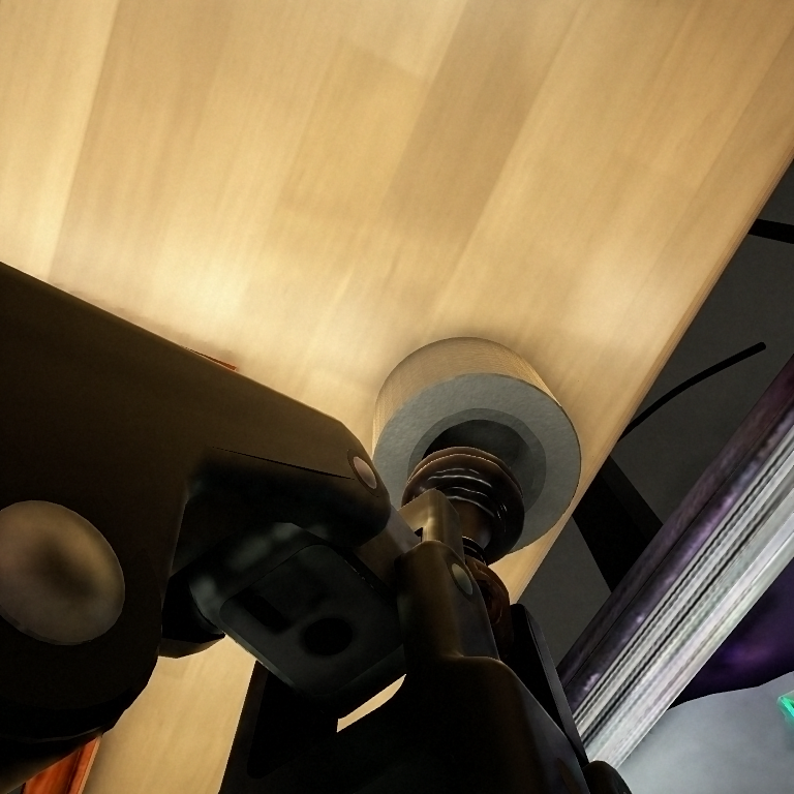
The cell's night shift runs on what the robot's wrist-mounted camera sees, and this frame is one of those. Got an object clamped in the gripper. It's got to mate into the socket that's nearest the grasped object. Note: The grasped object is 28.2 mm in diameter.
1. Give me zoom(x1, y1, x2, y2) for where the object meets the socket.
zoom(320, 360, 560, 600)
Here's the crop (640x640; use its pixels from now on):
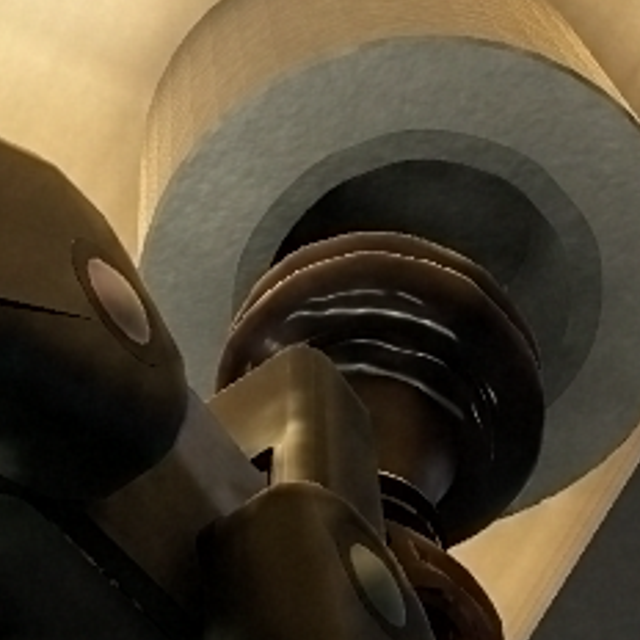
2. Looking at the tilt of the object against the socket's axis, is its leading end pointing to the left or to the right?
Right
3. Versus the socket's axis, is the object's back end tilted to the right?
No
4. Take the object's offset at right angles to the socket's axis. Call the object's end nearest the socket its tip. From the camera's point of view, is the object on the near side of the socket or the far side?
The near side.
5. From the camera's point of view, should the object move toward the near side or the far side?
Toward the far side.
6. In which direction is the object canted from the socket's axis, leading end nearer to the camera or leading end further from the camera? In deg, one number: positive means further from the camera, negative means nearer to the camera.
+5
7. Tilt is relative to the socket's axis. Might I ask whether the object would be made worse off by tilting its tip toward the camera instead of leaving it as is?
No
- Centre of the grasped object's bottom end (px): [382, 371]
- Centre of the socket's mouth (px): [417, 302]
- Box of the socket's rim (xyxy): [263, 159, 571, 436]
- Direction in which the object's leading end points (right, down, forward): [0.15, -0.31, 0.94]
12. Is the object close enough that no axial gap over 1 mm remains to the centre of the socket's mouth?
No
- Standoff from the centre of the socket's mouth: 0.0157 m
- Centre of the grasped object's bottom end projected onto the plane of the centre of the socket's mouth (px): [362, 290]
